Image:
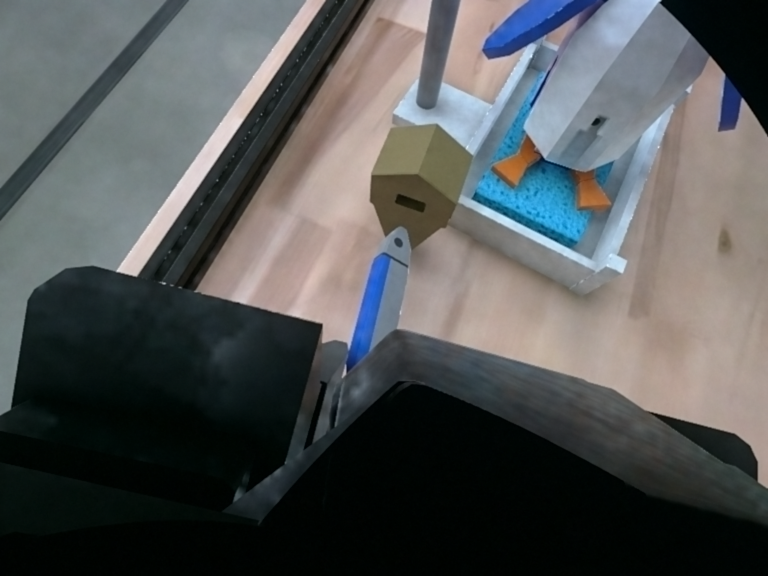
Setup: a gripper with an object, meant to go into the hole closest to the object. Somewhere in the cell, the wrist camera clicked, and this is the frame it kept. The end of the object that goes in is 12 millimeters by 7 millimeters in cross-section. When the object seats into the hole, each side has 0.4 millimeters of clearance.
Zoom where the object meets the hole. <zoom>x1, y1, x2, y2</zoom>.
<zoom>300, 170, 500, 370</zoom>
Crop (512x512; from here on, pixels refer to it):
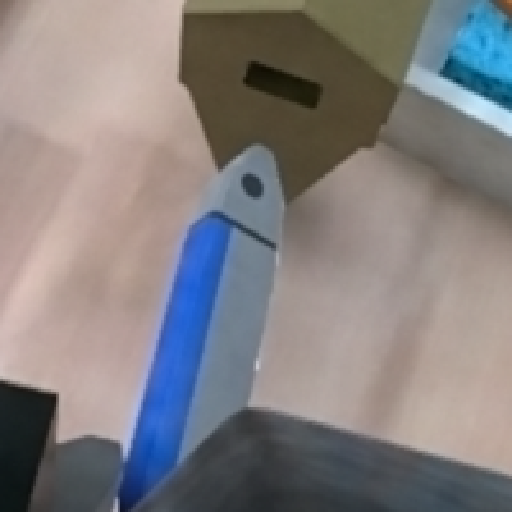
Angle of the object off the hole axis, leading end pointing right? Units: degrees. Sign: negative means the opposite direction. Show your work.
Leading end at (253, 156)
30 mm back along its center line: (212, 331)
If it were straight, that would be at (183, 339)
The difference has a component of 24.3 px right
At about 7.43 px/mm, that's 24.3 / 7.43 = 3.3 mm
Its tail end leans asin(3.3 / 30) = 6° that way, so its leading end points left
So: -6
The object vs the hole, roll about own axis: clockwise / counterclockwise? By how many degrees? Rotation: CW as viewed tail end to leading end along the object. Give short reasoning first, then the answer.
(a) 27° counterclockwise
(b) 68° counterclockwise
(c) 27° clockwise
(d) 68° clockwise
Across its leading end, its midline runs from (241, 148) to (265, 163)
Matched to the hole, that would run from (238, 152) to (268, 159)
So it's rolled about 27° clockwise
So: c
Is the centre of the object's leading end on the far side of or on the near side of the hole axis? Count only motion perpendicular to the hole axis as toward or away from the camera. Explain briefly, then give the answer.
Leading end at (253, 156), hole at (282, 85)
Gap along the axis ≈ 16.3 mm
Pushed straight in, it lands at (288, 66)
Its miss has a component of 20.0 px to the near side
Scale that way ≈ 3.52 px/mm
Offset = 20.0 / 3.52 = 5.7 mm
So: near side
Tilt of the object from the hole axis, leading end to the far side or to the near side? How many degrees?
12° to the far side
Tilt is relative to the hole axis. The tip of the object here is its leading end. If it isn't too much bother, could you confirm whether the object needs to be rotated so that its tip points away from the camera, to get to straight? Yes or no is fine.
No
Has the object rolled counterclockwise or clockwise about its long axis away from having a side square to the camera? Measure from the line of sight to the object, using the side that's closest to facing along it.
clockwise
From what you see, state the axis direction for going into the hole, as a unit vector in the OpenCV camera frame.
[0.33, -0.89, 0.31]
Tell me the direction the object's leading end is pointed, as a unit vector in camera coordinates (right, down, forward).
[0.20, -0.85, 0.50]
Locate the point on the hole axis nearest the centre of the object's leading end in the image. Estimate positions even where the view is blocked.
(248, 172)
